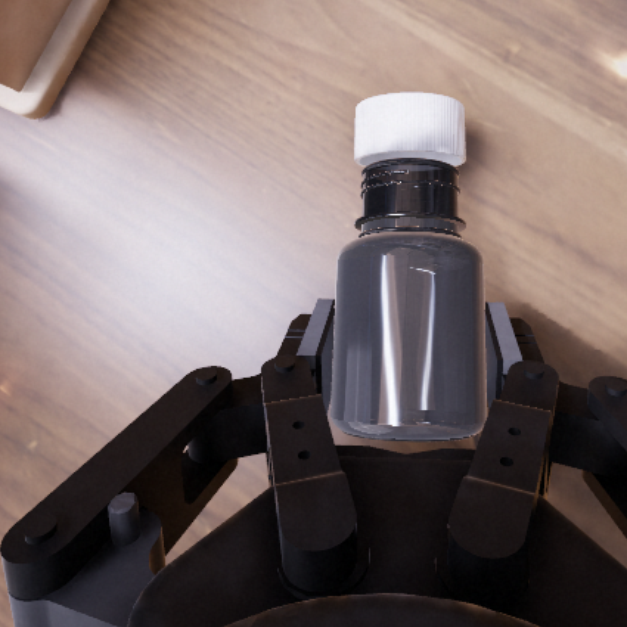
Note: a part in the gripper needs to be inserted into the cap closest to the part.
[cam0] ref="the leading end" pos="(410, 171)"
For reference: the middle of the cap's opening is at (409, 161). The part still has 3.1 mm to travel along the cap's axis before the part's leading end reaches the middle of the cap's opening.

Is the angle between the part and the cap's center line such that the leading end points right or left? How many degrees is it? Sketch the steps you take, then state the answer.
Leading end at (410, 171)
50 mm back along its center line: (409, 326)
If it were straight, that would be at (410, 326)
The difference has a component of 1.4 px left
At about 3.2 px/mm, that's 1.4 / 3.2 = 0.4 mm
Its rear end leans asin(0.4 / 50) = 0° that way
=> 0 degrees

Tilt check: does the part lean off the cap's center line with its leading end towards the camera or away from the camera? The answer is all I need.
away

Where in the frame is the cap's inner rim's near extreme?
(409, 150)

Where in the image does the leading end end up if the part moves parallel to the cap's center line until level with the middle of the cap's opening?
(410, 162)

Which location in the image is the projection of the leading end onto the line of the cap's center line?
(409, 170)
